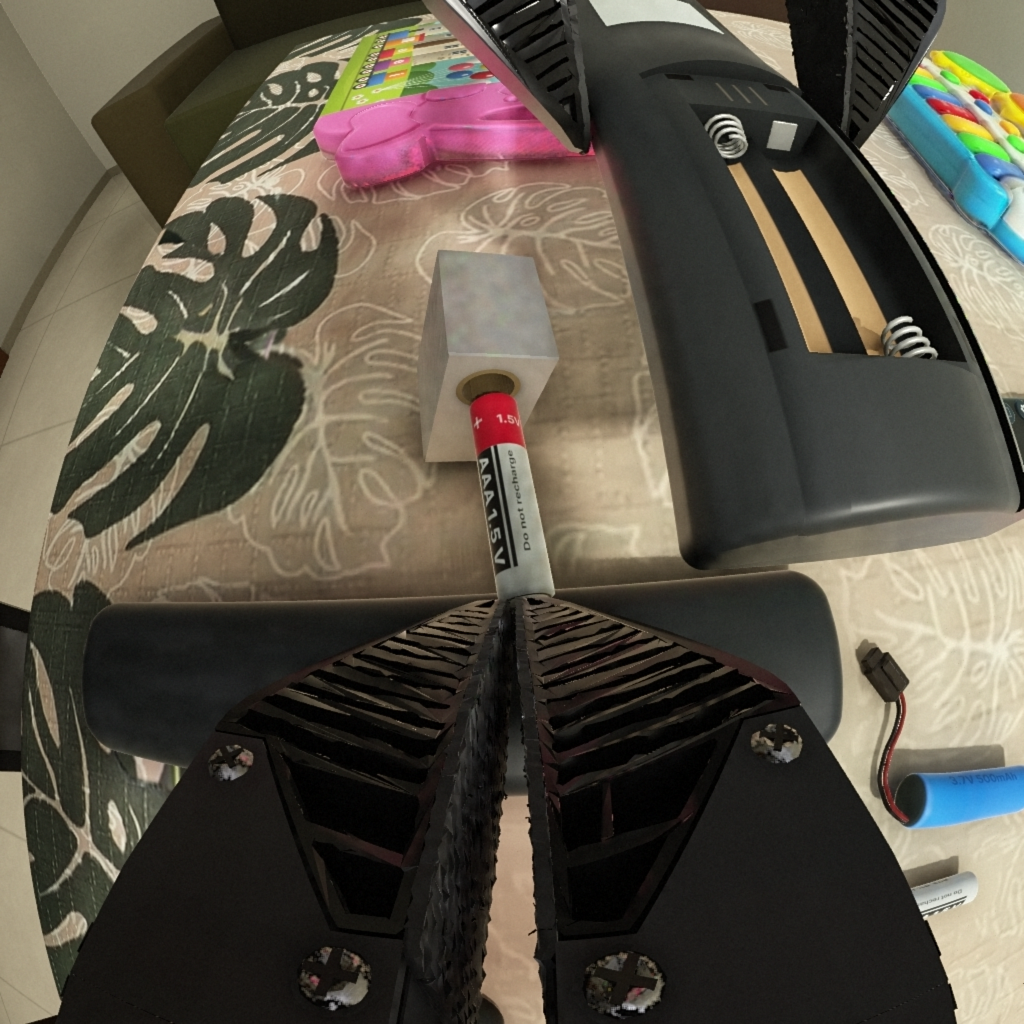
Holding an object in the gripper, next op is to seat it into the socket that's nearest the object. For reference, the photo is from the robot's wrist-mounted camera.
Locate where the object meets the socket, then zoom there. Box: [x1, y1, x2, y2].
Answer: [370, 270, 650, 550]
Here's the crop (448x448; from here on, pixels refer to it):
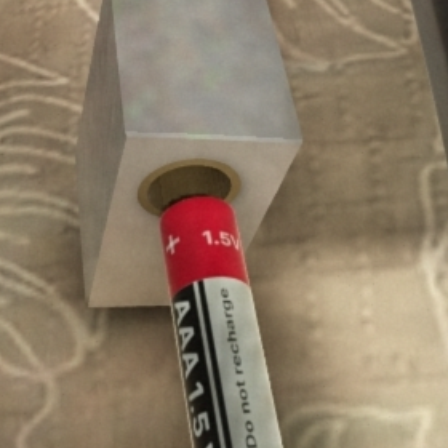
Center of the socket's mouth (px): [189, 190]
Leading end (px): [195, 211]
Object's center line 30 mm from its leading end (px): [231, 413]
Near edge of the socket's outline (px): [185, 165]
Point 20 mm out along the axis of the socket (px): [209, 323]
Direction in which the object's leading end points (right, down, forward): [-0.16, -0.90, 0.41]
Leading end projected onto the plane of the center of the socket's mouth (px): [193, 200]
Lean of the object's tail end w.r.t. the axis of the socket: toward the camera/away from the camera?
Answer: Toward
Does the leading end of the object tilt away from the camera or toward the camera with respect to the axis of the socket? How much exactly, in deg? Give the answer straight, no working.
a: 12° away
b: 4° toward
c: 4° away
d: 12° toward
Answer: c
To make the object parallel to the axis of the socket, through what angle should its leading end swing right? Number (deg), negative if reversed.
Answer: +1
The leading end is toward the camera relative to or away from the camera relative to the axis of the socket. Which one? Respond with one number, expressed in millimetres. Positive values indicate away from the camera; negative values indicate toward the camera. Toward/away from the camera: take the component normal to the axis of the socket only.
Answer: +2.5
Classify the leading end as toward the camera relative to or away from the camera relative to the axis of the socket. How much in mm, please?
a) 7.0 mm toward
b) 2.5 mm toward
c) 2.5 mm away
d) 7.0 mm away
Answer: c
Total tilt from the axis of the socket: 4°
